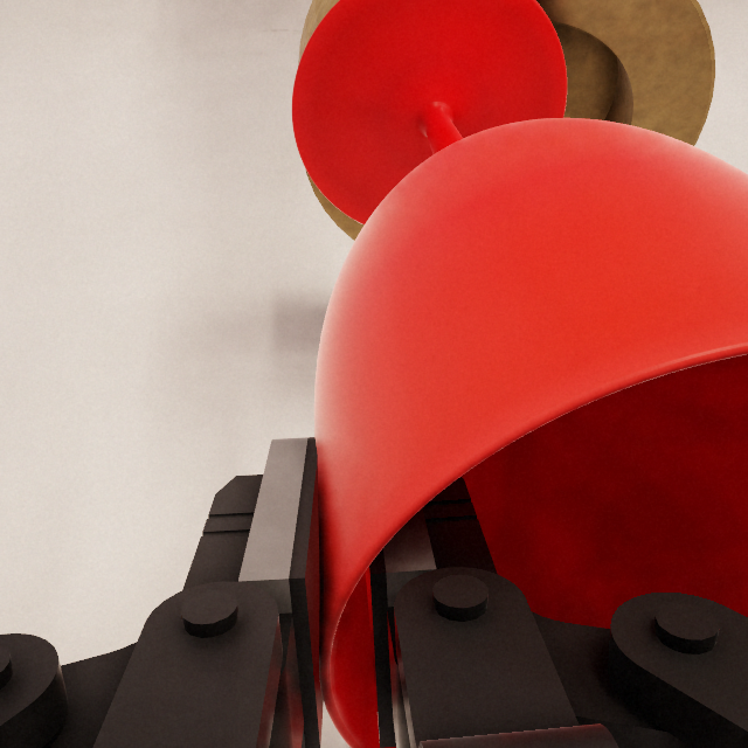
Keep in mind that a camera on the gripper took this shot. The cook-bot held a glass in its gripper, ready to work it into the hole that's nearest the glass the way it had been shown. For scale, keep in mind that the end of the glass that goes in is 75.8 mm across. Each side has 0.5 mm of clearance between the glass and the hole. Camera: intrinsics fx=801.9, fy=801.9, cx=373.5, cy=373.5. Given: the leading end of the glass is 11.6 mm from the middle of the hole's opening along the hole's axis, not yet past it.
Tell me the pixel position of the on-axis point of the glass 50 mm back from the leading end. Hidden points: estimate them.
x=469, y=188

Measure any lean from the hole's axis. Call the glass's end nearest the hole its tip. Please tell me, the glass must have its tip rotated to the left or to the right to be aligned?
To the right.

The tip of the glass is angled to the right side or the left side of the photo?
It is angled to the left side.

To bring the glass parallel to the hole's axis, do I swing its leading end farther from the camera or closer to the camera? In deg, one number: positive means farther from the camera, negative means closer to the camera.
-15

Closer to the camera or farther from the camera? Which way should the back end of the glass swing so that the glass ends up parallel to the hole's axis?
farther

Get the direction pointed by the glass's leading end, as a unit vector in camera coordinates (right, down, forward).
[-0.12, -0.61, 0.78]

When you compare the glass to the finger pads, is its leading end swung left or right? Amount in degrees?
left, 4°

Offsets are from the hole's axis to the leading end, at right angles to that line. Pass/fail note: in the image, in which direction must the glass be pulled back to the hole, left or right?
Right

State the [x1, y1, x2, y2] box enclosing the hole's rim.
[380, 20, 632, 229]

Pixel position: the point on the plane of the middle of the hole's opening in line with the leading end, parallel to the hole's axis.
x=425, y=84

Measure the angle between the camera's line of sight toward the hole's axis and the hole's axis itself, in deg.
40°

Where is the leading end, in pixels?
x=430, y=110

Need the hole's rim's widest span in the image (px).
262 px

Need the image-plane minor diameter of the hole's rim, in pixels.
199 px

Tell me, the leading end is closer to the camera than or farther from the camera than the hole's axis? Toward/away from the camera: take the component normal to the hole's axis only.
closer

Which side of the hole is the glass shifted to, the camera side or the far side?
The camera side, 26.4 mm.

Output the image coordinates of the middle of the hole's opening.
x=505, y=138

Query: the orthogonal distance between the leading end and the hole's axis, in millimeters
32.5 mm
